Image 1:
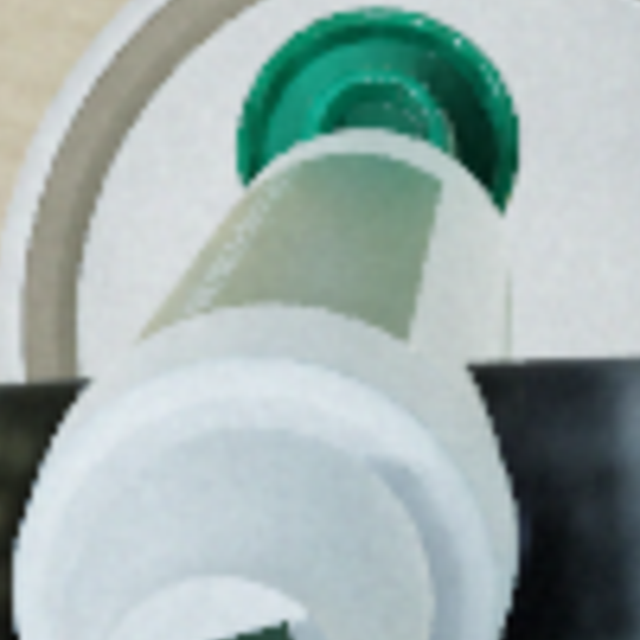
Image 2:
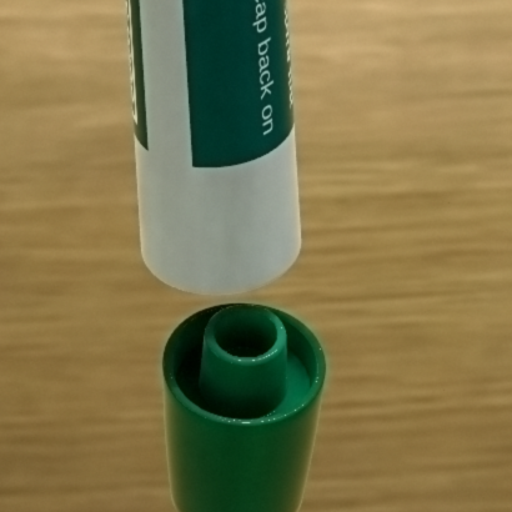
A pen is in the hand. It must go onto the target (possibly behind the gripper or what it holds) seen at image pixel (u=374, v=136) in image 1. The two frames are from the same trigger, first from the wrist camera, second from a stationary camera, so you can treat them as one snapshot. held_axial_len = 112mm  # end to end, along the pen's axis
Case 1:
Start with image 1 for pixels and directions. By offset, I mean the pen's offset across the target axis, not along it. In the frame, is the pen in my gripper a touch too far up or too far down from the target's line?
down
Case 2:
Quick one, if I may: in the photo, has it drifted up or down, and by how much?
Down, 9 mm
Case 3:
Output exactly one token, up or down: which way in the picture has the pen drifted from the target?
down
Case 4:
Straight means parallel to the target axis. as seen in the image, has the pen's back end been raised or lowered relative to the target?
it's been lowered.
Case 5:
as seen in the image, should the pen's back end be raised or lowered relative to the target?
it should be raised.
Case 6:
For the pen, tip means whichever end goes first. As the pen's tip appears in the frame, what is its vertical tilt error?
Tip tilted up
